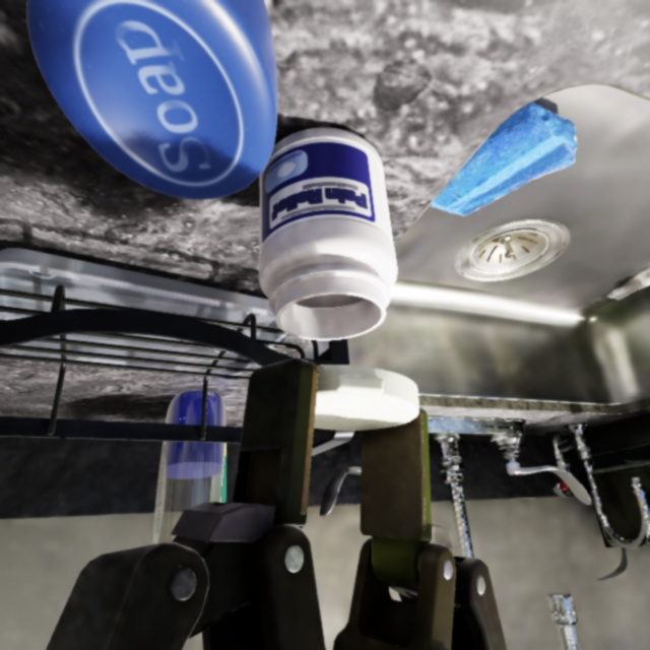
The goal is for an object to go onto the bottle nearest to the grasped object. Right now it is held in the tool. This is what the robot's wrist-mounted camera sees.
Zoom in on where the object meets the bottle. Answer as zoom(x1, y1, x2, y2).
zoom(220, 180, 490, 450)
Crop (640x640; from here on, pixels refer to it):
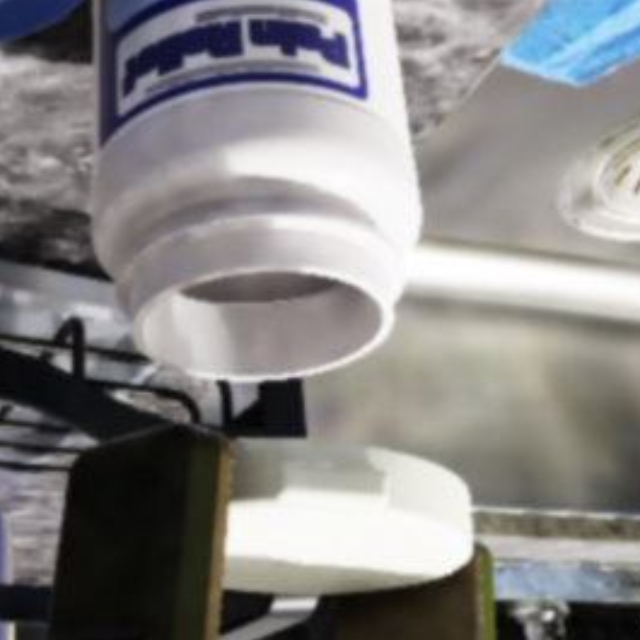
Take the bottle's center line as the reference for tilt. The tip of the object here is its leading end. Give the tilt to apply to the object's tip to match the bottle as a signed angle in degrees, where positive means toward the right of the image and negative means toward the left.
-5°
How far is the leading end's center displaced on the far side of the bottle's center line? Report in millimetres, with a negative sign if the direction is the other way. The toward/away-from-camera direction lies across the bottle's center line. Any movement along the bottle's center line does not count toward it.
-9.8
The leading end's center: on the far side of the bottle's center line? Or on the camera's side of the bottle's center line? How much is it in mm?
Camera's side, 9.8 mm
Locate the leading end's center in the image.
(289, 496)
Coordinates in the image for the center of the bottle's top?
(262, 330)
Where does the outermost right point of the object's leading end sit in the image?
(468, 499)
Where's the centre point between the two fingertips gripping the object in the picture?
(295, 491)
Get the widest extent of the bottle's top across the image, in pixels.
264 px
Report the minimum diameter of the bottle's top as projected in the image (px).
113 px
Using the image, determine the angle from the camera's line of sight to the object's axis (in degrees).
73 degrees
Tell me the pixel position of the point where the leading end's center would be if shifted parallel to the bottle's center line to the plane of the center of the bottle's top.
(274, 297)
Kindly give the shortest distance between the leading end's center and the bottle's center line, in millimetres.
10.0 mm
